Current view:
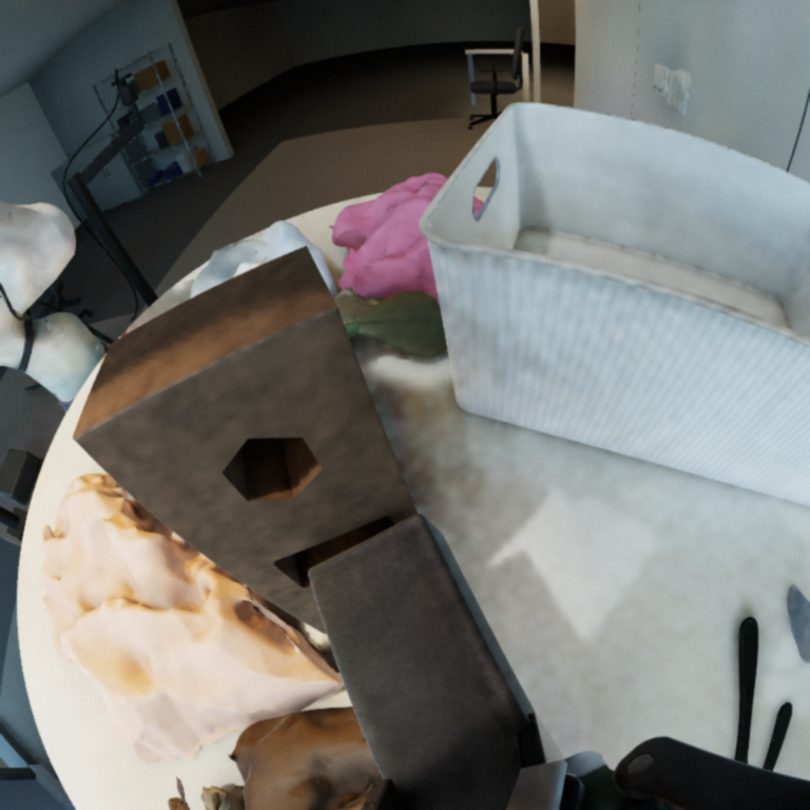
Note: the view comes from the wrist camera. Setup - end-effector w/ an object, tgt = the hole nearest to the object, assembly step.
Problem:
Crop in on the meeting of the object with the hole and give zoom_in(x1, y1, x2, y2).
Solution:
zoom_in(50, 340, 520, 810)
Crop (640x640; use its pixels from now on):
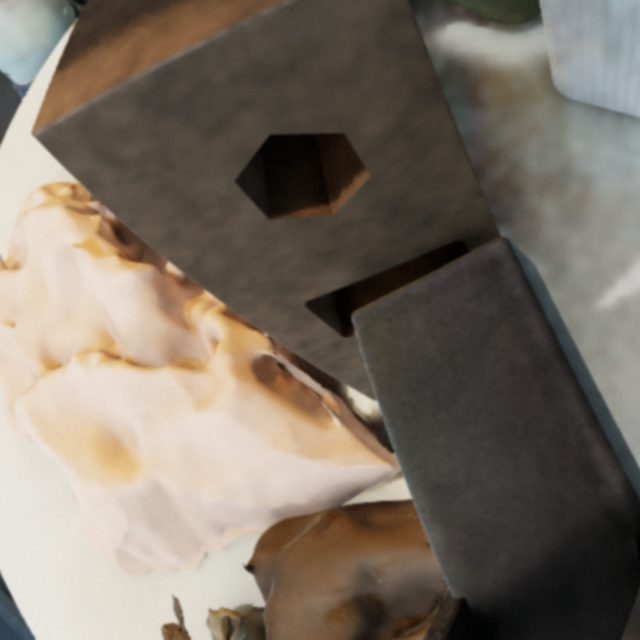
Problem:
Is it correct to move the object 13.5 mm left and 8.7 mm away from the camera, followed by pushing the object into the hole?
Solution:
No. Tilt the object's tail end 6° towards the camera, pivoting on its leading end. Twist it 11° clockwise, as seen from its tail end. Then make that move, and push it straight in.
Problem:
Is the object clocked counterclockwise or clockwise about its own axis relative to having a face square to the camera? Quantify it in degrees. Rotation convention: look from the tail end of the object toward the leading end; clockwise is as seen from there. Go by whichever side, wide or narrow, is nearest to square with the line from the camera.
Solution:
Counterclockwise, 17°
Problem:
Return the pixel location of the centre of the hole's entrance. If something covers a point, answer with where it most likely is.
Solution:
[398, 293]
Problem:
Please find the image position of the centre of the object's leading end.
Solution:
[443, 286]
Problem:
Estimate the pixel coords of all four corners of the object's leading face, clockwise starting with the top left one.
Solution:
[347, 310], [501, 230], [532, 260], [397, 329]
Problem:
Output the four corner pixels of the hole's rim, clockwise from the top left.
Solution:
[301, 303], [462, 237], [485, 282], [345, 338]
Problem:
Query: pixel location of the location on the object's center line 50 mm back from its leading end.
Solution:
[512, 448]
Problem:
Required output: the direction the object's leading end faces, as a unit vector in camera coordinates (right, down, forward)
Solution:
[-0.37, -0.67, 0.64]
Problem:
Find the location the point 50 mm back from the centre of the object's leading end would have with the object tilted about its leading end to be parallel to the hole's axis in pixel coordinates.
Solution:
[509, 447]
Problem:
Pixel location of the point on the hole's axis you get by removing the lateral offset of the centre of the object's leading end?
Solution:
[404, 313]
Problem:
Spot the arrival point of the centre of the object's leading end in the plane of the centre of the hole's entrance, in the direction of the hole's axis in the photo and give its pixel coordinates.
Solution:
[436, 266]
